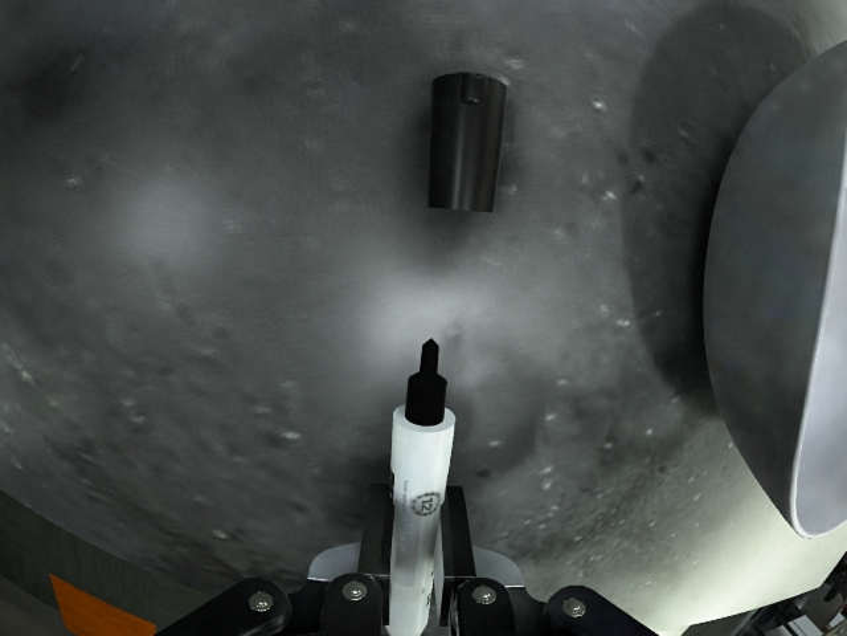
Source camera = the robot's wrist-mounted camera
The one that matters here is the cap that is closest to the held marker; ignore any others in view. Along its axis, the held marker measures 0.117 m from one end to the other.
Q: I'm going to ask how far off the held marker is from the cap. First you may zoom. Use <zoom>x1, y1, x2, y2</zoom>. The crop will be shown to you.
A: <zoom>280, 120, 590, 430</zoom>
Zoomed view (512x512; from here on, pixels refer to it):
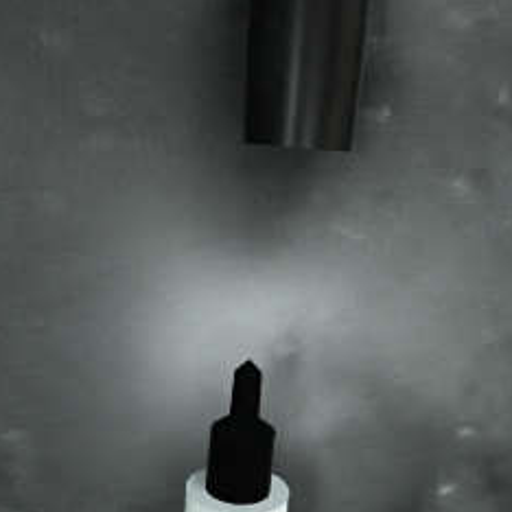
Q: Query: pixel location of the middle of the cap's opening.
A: [297, 147]
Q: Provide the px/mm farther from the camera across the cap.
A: 0.1
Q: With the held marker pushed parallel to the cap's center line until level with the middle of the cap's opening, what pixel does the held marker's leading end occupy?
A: [266, 145]
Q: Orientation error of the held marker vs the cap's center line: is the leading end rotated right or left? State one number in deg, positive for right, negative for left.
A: 0
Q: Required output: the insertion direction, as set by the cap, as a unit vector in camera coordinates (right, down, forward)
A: [0.07, -0.96, -0.26]
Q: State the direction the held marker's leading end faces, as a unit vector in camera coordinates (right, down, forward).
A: [0.08, -0.96, -0.27]
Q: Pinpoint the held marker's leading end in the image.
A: [249, 358]
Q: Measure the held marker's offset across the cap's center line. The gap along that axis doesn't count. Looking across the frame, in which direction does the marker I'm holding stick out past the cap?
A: To the left.
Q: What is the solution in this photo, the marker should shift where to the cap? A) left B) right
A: B
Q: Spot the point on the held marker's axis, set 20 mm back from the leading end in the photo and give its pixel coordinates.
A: [238, 482]
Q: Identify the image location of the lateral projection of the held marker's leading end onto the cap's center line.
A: [280, 343]
